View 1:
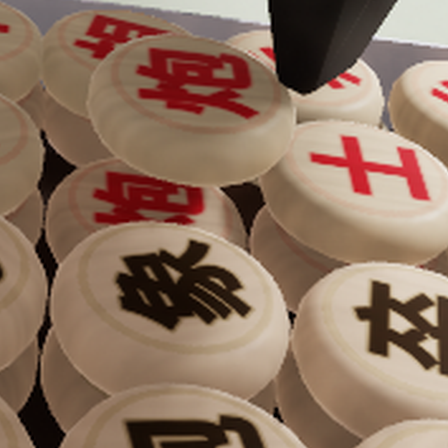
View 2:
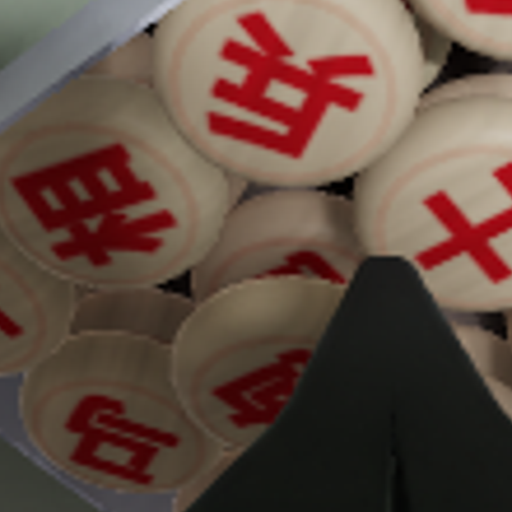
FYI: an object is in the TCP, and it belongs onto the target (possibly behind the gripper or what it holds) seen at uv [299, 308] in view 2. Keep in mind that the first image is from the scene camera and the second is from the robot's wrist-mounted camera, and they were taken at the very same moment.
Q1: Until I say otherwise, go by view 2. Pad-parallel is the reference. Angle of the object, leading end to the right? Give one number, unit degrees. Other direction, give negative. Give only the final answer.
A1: 1
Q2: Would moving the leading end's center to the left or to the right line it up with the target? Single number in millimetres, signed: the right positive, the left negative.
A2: -0.4
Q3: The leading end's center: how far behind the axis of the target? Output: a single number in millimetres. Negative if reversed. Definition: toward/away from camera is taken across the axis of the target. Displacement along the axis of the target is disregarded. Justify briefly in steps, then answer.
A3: View 2: leading end at (298, 346), target at (299, 308)
View 1: leading end at (186, 132), target at (150, 205)
Let g be the gap along the axis, d the offset away from view 2's camera, and s the offset to the right in view 2
s ≈ 0.4 mm
In view 2 it looks 4.3 mm out along the axis: 0.7 g + 0.72 d = 4.3
In view 1 it looks 10.1 mm out along the axis: 0.83 g - 0.46 d - 0.33 s = 10.1
Solving: g = 10.2 mm, d = -3.9 mm
Answer: -3.9
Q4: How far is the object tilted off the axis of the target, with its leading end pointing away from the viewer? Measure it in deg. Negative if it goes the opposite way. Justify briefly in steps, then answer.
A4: Leading end at (298, 346)
10 mm back along its center line: (293, 417)
If it were straight, that would be at (290, 413)
The difference has a component of 4.2 px away from the viewer
At about 6.14 px/mm, that's 4.2 / 6.14 = 0.7 mm
Its back end leans asin(0.7 / 10) = 4° that way, so its leading end points toward the viewer
Answer: -4
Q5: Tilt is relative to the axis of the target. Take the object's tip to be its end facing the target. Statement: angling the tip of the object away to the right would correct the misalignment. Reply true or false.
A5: true
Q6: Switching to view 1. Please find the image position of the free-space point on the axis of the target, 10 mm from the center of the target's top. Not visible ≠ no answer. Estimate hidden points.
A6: (163, 141)
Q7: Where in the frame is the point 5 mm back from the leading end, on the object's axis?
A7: (192, 100)
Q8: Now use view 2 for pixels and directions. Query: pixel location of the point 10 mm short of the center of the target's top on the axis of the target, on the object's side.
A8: (292, 368)
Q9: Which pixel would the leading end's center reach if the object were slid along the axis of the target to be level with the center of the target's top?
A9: (306, 284)
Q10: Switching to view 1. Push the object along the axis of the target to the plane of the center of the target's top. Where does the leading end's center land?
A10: (172, 197)
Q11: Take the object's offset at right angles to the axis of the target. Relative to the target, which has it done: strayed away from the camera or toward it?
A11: away
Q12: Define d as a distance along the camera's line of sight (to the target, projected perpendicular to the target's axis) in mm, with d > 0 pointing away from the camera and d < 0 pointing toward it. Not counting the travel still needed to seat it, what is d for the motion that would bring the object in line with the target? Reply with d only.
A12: -3.0
